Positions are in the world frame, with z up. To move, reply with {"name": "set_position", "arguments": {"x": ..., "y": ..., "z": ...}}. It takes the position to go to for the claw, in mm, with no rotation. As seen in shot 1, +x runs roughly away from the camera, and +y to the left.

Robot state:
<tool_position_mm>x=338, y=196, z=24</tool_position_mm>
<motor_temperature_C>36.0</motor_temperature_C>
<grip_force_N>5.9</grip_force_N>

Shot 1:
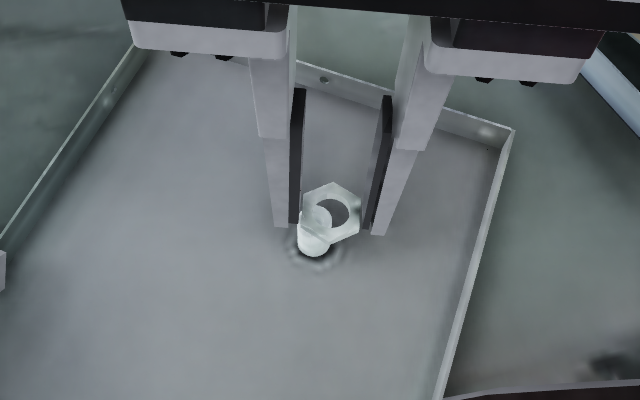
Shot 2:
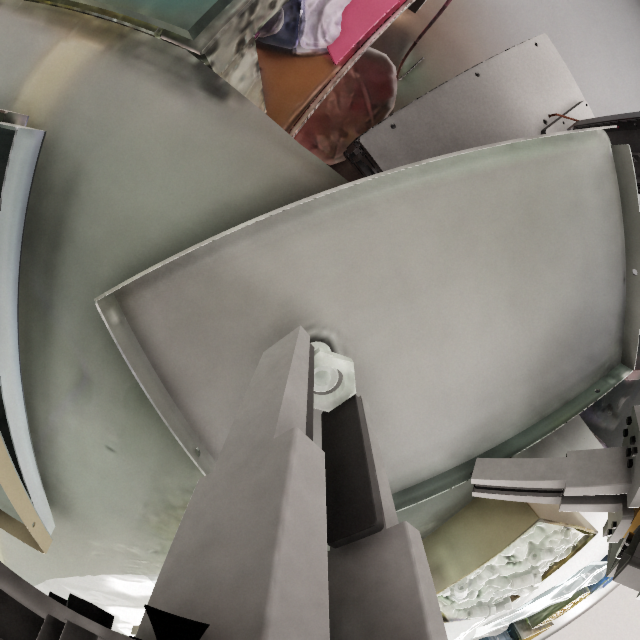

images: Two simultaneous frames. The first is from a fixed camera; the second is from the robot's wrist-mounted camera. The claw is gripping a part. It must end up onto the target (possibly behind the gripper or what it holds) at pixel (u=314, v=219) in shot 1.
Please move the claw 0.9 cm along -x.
{"name": "set_position", "arguments": {"x": 329, "y": 196, "z": 24}}
